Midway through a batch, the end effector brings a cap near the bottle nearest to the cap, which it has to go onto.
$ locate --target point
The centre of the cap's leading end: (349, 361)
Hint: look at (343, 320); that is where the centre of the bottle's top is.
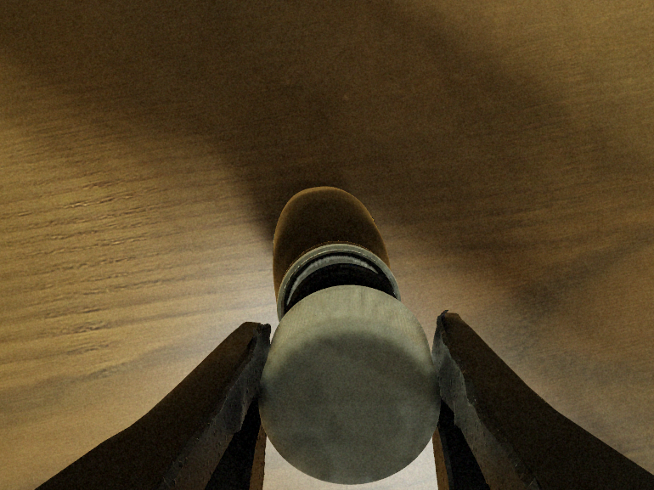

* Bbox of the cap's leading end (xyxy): [269, 284, 430, 433]
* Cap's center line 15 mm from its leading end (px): (349, 404)
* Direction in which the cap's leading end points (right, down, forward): [0.01, -0.21, 0.98]
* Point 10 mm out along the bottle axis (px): (347, 334)
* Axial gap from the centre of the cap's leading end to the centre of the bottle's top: 14.6 mm
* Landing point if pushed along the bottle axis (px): (343, 337)

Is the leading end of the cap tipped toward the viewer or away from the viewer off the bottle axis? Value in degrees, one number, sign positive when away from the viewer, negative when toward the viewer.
-5

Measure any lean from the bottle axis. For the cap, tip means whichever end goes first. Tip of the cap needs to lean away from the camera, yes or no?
Yes

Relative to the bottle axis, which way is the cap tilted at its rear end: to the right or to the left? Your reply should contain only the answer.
Left

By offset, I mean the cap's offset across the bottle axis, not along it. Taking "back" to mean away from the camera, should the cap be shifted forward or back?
forward

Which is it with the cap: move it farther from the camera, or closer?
Move it closer to the camera, 3.6 mm.
